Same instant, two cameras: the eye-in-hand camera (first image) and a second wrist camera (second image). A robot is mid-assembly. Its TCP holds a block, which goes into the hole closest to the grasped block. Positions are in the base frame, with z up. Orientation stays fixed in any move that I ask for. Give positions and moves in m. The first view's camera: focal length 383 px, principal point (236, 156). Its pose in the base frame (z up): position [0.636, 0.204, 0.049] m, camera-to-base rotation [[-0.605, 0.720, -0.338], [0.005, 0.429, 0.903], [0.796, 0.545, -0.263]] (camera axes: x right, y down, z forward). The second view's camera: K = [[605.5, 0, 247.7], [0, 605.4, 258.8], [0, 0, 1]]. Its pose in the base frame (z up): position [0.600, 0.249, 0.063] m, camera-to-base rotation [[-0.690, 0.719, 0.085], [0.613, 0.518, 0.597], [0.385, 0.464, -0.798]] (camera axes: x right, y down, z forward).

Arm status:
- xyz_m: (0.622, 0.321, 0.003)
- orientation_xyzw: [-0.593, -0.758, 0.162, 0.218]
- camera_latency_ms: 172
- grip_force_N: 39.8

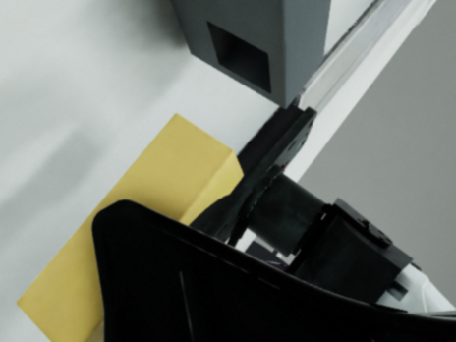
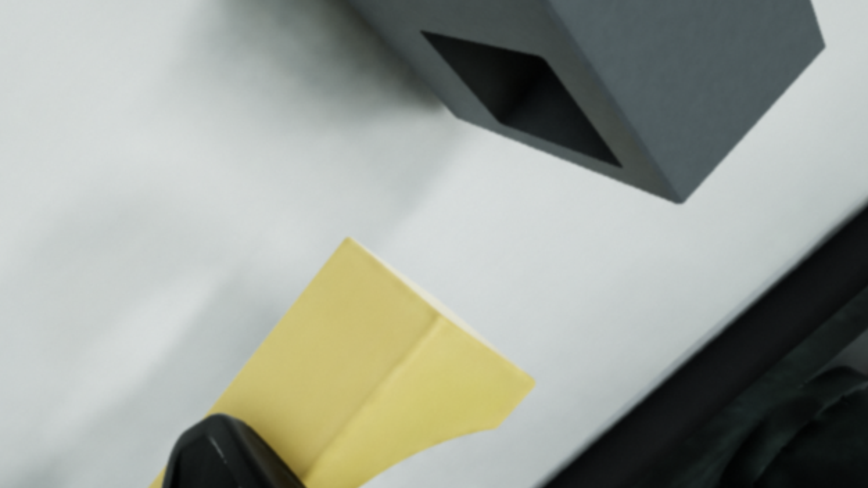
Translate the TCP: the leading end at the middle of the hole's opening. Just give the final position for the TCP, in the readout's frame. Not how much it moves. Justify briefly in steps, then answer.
Now at (0.622, 0.321, 0.003)
Move by (-0.031, -0.008, -0.011)
x: 0.622 - 0.031 = 0.591
y: 0.321 - 0.008 = 0.313
z: 0.003 - 0.011 = -0.008
So: (0.591, 0.313, -0.008)
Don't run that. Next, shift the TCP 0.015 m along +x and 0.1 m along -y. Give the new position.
(0.637, 0.221, 0.003)
